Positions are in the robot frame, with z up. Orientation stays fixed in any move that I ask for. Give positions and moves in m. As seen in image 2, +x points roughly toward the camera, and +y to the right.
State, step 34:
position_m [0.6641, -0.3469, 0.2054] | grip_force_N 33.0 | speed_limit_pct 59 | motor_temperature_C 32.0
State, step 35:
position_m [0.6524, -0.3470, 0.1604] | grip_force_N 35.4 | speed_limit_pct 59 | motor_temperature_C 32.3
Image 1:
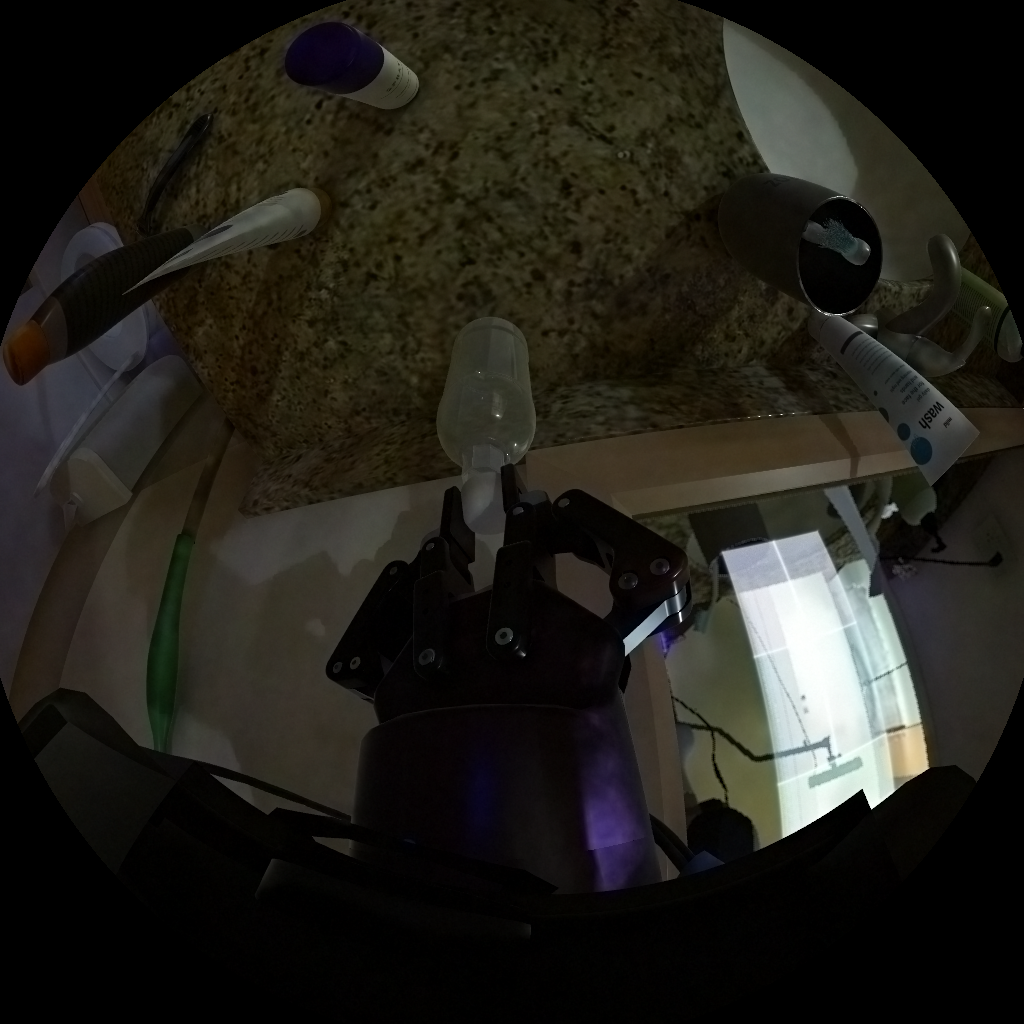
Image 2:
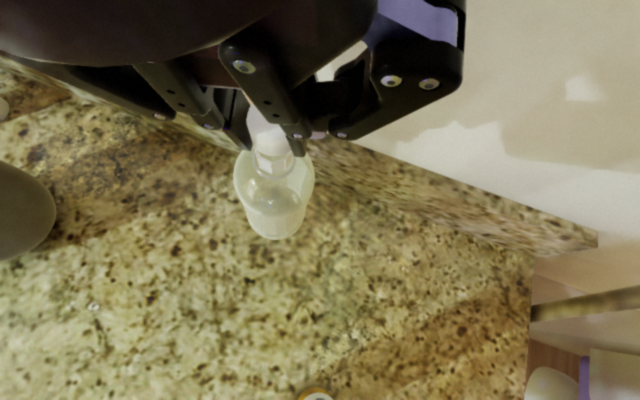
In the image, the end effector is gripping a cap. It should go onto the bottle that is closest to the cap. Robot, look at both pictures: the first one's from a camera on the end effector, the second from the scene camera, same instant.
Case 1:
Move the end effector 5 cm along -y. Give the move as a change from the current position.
[0.0000, -0.0500, 0.0000]
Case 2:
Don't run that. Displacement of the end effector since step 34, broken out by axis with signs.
[-0.0117, -0.0001, -0.0450]
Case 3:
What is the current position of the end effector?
[0.6524, -0.3470, 0.1604]
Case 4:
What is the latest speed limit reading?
59%
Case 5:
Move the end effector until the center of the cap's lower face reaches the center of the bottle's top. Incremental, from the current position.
[0.0055, -0.0018, -0.0026]
